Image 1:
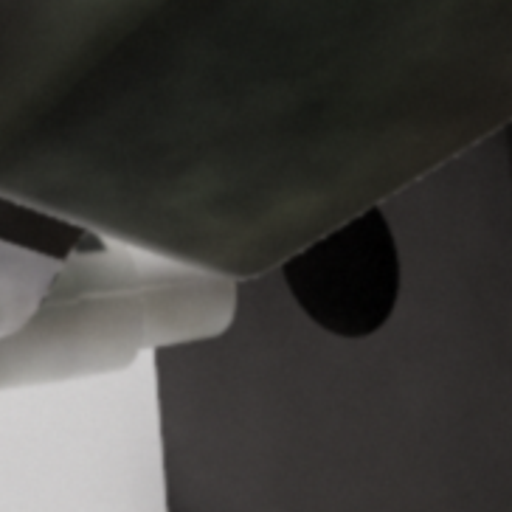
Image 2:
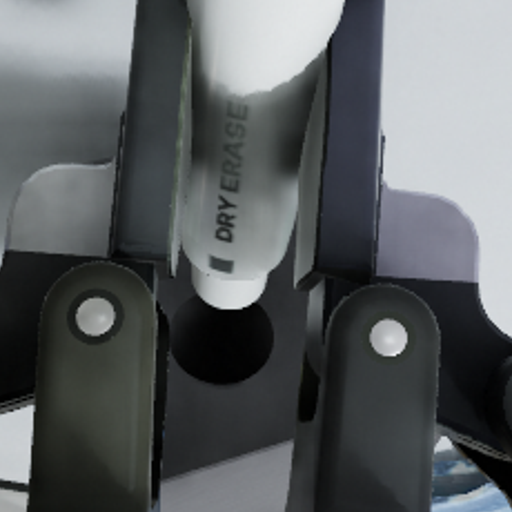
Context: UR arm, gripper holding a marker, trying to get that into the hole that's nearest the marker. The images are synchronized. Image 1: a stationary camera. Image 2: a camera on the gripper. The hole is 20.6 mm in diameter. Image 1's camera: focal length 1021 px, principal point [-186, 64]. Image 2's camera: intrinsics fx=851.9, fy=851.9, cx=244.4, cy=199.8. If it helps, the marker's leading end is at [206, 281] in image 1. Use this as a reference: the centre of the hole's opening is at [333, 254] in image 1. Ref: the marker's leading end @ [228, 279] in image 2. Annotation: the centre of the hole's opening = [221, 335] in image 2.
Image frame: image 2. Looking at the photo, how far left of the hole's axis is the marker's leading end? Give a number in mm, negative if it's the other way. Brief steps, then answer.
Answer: Leading end at [228, 279], hole at [221, 335]
Gap along the axis ≈ 17.8 mm
Pushed straight in, it lands at [224, 326]
Its miss has a component of 2.4 px right
Scale that way ≈ 5.13 px/mm
Offset = 2.4 / 5.13 = 0.5 mm
Answer: -0.5
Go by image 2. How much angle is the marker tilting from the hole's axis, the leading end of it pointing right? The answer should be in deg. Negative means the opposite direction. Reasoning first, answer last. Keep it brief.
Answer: Leading end at [228, 279]
50 mm back along its center line: [253, 83]
If it were straight, that would be at [246, 82]
The difference has a component of 6.6 px right
At about 7.58 px/mm, that's 6.6 / 7.58 = 0.9 mm
Its back end leans asin(0.9 / 50) = 1° that way, so its leading end points left
Answer: -1
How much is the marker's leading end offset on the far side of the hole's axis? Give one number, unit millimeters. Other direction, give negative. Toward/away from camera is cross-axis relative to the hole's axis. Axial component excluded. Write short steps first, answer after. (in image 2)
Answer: Image 2: leading end at [228, 279], hole at [221, 335]
Image 1: leading end at [206, 281], hole at [333, 254]
Let g be the gap along the axis, d the offset away from image 2's camera, and s the offset to the right in image 2
s ≈ 0.5 mm
In image 2 it looks 9.9 mm out along the axis: 0.46 g + 0.89 d = 9.9
In image 1 it looks 14.6 mm out along the axis: 0.76 g + 0.38 d + 0.52 s = 14.6
Solving: g = 17.9 mm, d = 1.8 mm
Answer: +1.8
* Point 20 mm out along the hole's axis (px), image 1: [195, 272]
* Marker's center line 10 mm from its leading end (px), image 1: [133, 290]
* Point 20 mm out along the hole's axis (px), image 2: [225, 282]
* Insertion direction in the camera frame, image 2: [-0.06, 0.60, 0.80]
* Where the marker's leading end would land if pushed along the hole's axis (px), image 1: [327, 265]
